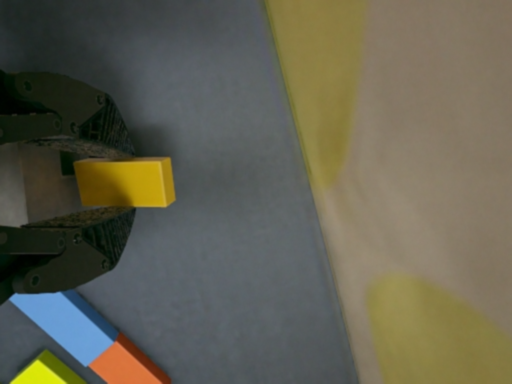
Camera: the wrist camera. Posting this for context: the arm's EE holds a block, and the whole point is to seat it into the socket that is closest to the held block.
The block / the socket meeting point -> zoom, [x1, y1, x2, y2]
[10, 100, 210, 300]
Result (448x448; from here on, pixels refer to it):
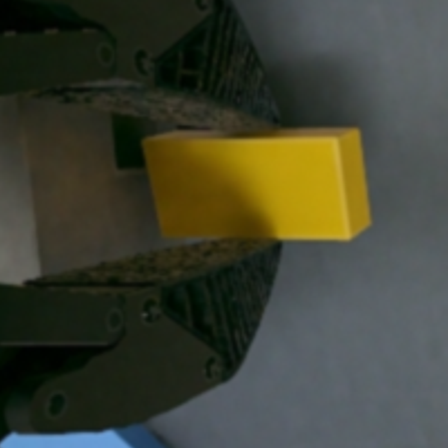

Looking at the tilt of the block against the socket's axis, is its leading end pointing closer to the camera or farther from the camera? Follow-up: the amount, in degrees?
7 degrees farther

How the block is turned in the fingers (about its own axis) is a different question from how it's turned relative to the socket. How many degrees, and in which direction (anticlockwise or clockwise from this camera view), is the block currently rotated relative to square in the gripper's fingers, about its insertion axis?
14°, anticlockwise

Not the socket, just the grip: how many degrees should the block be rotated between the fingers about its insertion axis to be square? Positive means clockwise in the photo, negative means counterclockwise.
14°

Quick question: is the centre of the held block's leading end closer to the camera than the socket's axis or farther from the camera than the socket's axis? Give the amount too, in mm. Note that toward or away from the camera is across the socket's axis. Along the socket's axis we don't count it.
1.4 mm farther

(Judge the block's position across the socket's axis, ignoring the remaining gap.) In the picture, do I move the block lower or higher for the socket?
Move it higher in the picture.

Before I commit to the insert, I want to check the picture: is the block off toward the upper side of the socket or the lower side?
It's off toward the lower side in the picture.

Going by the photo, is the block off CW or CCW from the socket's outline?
It's off 11° CCW.

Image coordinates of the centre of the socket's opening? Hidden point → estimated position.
[134, 109]

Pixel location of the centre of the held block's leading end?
[168, 183]

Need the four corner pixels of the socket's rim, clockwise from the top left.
[104, 44], [151, 53], [160, 167], [116, 170]

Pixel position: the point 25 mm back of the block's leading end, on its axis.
[247, 183]

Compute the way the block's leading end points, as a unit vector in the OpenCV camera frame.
[-0.99, -0.01, 0.17]
